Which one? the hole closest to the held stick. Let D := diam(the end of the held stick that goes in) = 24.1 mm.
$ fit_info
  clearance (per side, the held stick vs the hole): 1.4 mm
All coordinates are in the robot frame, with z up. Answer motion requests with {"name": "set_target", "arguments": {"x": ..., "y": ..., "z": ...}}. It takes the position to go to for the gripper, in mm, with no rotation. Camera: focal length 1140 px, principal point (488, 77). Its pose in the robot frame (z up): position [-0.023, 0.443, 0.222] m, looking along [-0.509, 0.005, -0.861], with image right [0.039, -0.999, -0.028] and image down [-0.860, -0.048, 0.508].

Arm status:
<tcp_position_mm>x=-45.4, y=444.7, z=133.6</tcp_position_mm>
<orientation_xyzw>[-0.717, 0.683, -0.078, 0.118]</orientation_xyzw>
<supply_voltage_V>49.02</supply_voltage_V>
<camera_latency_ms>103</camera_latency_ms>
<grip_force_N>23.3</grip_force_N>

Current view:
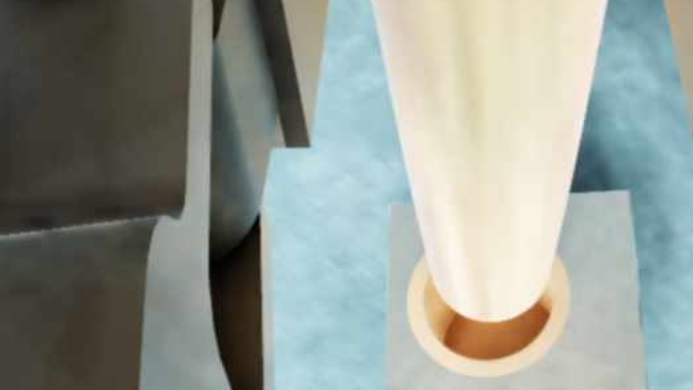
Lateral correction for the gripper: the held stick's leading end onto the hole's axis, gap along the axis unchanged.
{"name": "set_target", "arguments": {"x": -45.9, "y": 446.8, "z": 134.0}}
